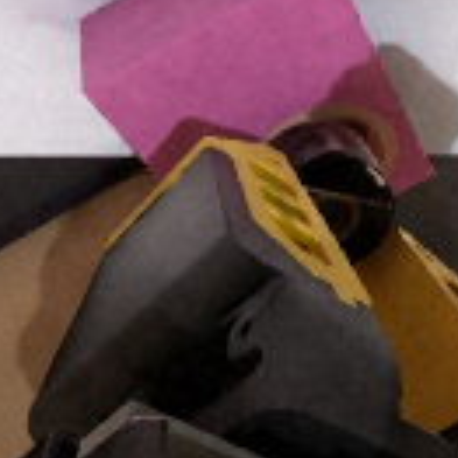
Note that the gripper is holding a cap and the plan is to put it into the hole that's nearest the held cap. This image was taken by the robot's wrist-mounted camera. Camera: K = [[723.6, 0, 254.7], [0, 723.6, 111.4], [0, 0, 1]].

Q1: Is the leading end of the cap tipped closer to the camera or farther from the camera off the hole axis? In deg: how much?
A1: 16 degrees farther
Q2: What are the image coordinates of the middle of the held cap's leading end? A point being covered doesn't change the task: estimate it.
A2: [312, 176]
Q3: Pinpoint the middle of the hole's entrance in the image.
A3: [324, 165]
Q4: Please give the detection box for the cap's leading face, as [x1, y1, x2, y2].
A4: [251, 120, 372, 230]
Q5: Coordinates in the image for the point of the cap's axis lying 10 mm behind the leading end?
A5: [321, 196]
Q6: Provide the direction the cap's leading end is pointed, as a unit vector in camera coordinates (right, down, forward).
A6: [-0.13, -0.38, 0.91]
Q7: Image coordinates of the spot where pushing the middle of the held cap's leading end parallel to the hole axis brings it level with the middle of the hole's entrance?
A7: [308, 164]
